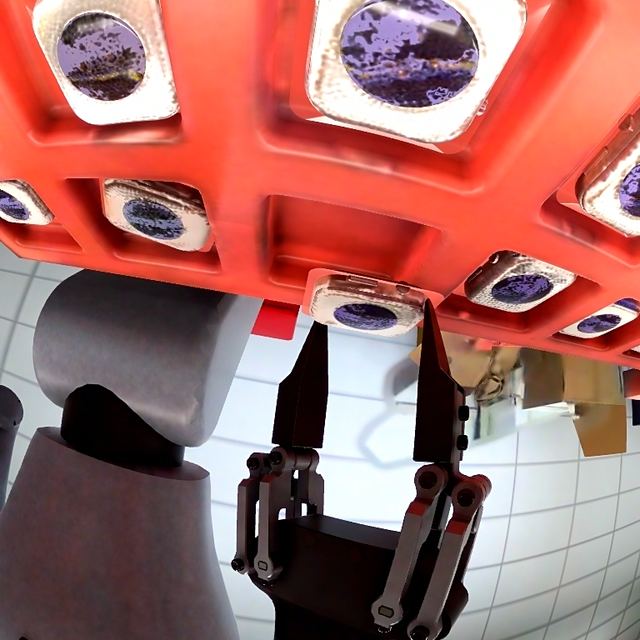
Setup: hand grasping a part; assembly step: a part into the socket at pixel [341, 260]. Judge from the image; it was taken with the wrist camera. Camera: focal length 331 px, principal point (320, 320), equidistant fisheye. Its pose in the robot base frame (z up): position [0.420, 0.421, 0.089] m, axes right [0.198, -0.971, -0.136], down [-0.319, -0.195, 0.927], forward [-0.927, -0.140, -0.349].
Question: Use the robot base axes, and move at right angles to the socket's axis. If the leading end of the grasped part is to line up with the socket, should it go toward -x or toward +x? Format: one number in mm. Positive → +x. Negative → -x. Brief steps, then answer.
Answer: Move to the right ≈ -11.4 mm, along [0.25, -0.97, 0.00]
Move away from the viewer ≈ -24.5 mm, along [-0.97, -0.25, 0.00]
x: -11.4 × 0.25 + -24.5 × -0.97 = 20.9 mm
Answer: 20.9
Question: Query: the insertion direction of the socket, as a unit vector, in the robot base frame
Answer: [0.00, 0.00, -1.00]
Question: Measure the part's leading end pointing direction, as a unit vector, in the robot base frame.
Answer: [-0.03, -0.01, -1.00]
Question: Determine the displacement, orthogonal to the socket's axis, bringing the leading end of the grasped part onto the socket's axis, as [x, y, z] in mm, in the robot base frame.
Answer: [20.9, 17.1, 0.0]
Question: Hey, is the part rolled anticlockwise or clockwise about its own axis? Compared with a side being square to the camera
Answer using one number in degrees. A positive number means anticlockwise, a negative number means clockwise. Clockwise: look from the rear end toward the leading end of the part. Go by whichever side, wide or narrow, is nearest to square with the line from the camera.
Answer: -12
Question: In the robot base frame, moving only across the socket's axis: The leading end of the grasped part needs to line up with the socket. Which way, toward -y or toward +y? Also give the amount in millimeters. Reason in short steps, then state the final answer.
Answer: Move to the right ≈ -11.4 mm, along [0.25, -0.97, 0.00]
Move away from the viewer ≈ -24.5 mm, along [-0.97, -0.25, 0.00]
y: -11.4 × -0.97 + -24.5 × -0.25 = 17.2 mm
Answer: +y, 17.2 mm
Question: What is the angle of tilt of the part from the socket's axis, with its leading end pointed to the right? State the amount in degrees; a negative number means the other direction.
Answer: 0
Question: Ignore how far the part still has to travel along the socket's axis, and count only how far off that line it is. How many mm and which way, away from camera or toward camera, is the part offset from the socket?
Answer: 24.5 mm away from the camera.
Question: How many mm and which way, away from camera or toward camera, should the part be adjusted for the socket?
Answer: 24.5 mm toward the camera.
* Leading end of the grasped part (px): (367, 296)
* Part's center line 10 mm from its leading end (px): (365, 318)
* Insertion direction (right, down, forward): [0.14, -0.93, 0.35]
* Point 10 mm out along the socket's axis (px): (338, 285)
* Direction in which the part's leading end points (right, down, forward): [0.15, -0.92, 0.37]
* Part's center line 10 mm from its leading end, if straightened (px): (365, 318)
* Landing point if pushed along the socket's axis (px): (368, 293)
